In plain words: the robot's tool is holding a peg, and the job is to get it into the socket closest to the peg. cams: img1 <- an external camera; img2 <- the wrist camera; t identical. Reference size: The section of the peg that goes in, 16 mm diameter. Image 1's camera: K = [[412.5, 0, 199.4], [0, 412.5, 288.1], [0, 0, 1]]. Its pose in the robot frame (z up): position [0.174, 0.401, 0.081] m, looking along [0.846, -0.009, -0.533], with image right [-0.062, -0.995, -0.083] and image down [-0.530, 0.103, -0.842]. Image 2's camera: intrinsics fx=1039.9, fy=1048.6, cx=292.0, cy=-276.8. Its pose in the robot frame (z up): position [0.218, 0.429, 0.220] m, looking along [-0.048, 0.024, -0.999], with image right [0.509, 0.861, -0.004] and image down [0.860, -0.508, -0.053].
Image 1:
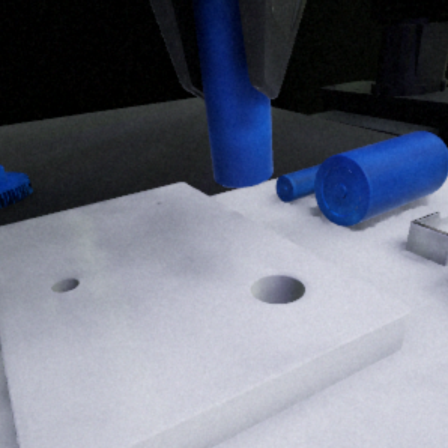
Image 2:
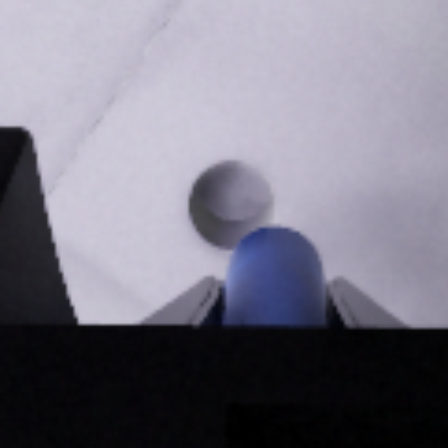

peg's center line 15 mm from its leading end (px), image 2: [274, 315]
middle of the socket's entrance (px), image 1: [277, 288]
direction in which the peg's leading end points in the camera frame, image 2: [-0.01, 0.15, 0.99]
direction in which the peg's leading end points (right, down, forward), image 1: [0.13, 0.79, 0.60]
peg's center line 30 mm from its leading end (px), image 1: [233, 52]
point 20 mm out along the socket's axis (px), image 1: [278, 230]
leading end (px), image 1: [243, 176]
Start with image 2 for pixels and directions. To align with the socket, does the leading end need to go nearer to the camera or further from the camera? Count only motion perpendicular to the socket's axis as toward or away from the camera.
further
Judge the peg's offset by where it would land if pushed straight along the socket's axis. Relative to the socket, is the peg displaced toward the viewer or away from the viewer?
Toward the viewer
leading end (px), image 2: [275, 277]
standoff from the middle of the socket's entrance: 36.2 mm
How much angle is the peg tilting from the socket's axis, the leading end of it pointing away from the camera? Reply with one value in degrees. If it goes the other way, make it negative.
6
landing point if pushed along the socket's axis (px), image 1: [246, 288]
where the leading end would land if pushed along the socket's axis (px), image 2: [278, 189]
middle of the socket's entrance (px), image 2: [232, 205]
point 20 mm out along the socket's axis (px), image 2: [225, 251]
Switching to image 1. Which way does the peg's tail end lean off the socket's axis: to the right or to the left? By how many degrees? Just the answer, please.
left, 2 degrees
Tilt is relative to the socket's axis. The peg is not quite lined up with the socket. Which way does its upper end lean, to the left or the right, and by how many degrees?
To the left, 2°
